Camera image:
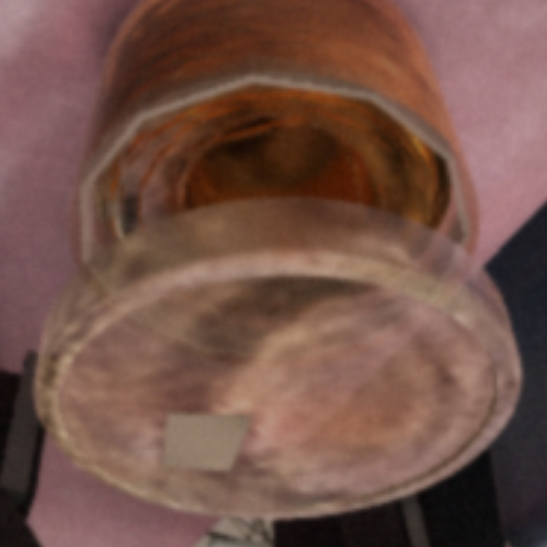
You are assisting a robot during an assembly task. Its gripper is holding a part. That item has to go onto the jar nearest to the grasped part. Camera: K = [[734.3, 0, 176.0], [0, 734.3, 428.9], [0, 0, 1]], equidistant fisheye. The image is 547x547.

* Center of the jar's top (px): (274, 243)
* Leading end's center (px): (277, 373)
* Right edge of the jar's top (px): (466, 242)
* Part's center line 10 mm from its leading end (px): (279, 419)
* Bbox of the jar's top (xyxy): [79, 79, 466, 357]
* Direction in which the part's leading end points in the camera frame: [0.04, -0.86, 0.50]
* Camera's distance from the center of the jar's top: 15.1 cm
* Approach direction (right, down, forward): [0.06, -0.86, 0.50]
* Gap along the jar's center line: 27.4 mm
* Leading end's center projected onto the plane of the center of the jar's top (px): (274, 266)
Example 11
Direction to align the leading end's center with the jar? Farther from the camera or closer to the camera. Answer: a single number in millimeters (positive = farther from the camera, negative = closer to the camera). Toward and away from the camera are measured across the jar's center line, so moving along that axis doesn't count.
-6.8
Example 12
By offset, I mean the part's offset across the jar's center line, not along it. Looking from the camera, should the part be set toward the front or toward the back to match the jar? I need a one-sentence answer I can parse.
It should be set toward the front.
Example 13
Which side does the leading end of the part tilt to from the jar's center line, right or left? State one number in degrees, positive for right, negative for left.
-1
